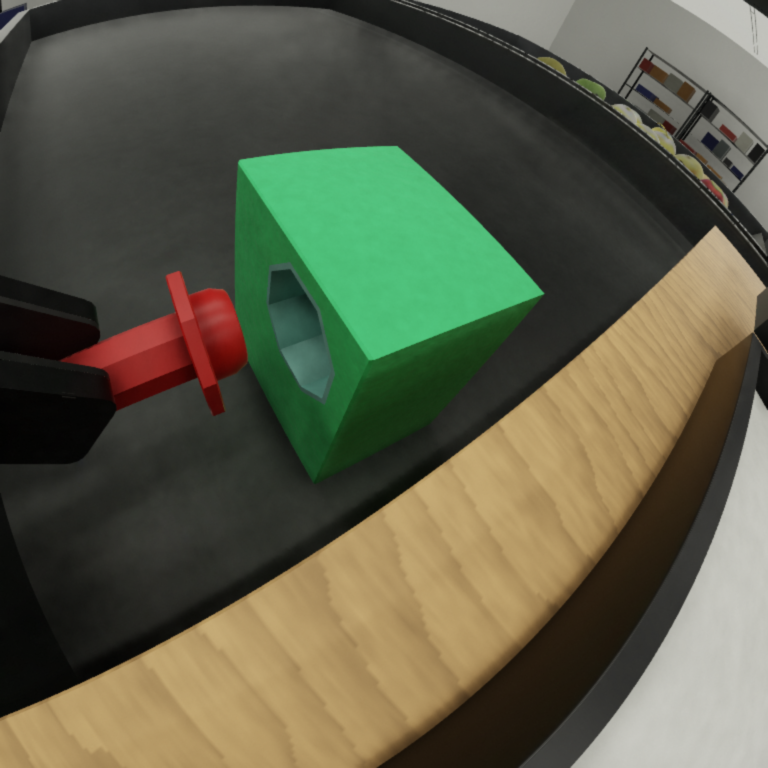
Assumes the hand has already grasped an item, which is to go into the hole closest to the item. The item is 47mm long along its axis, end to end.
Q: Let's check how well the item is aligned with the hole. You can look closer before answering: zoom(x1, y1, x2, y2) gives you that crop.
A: zoom(90, 90, 440, 440)
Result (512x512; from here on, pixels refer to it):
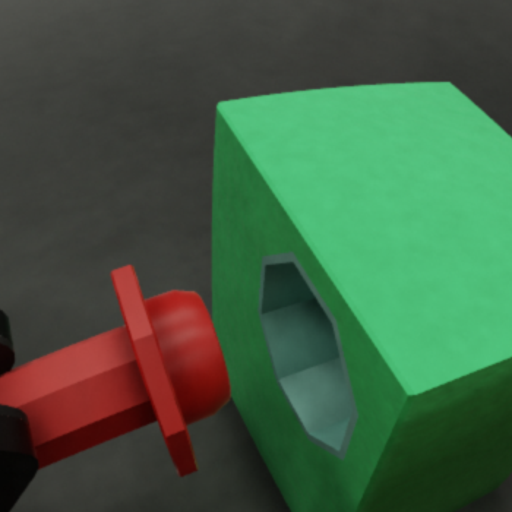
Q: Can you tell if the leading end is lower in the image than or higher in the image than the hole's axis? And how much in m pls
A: 0.0056 m higher
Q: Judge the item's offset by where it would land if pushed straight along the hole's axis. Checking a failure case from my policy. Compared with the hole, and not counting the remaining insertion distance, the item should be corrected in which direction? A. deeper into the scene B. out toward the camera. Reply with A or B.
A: A
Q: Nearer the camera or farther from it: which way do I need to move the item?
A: Farther from it.
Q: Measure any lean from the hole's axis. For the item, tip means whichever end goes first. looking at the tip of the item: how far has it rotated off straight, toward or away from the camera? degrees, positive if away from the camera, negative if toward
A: -4°
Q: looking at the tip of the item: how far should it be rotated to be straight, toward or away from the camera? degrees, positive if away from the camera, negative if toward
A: +4°
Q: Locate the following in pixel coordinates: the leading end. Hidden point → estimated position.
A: (212, 345)
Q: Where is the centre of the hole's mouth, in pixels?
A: (300, 356)
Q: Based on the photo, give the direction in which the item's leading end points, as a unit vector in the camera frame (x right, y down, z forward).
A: [0.84, -0.36, 0.42]
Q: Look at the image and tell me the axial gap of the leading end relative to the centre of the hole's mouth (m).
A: 0.0142
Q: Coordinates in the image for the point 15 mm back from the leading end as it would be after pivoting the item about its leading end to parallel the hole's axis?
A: (110, 382)
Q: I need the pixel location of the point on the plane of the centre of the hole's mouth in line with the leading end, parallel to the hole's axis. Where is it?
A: (303, 316)
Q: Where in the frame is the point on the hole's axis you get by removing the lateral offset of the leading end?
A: (216, 386)
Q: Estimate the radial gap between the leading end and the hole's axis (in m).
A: 0.0087
